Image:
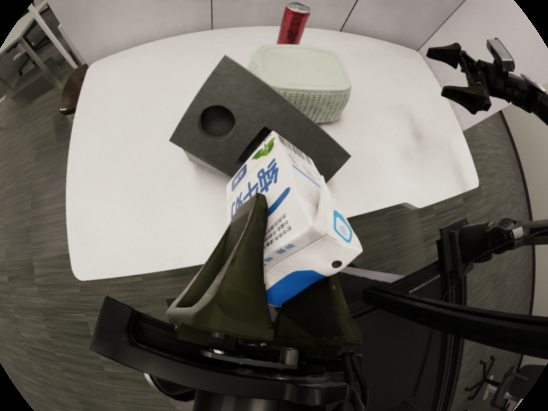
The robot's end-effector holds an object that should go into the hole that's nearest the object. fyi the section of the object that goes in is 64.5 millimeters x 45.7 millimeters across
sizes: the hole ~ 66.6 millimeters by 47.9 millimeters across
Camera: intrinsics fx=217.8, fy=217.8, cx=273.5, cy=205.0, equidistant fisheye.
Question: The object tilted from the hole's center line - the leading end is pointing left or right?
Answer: Right

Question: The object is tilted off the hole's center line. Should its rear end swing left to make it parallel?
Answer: No

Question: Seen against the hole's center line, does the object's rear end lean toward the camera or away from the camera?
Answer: Away

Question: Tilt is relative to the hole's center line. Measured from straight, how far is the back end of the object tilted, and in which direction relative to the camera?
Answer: 3°, away from the camera

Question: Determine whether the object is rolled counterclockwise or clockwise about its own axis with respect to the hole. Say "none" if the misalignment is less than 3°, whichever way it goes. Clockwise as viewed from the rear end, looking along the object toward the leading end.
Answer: none

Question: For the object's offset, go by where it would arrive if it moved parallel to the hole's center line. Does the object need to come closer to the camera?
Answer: No.

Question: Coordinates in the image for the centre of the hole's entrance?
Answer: x=263, y=154

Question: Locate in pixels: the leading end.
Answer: x=268, y=170

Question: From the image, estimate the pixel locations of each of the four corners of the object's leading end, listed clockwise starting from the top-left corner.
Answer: x=272, y=128, x=309, y=157, x=264, y=205, x=227, y=183

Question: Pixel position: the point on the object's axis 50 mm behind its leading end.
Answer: x=274, y=205

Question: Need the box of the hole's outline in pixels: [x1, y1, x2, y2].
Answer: [234, 124, 291, 180]

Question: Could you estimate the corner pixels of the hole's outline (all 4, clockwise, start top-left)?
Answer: x=264, y=124, x=291, y=145, x=262, y=180, x=234, y=163

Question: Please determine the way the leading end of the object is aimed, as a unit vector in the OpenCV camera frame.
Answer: [-0.12, -0.61, 0.78]

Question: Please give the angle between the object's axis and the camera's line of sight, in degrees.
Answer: 29°

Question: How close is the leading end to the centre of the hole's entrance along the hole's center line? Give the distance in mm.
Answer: Unclear at this size: probably 97 to 128 mm. A closer look would settle it.

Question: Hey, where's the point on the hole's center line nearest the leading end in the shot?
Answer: x=275, y=194

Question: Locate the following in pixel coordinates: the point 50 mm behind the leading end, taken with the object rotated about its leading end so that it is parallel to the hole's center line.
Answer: x=277, y=202

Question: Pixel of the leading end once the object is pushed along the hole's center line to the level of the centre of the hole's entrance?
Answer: x=257, y=136
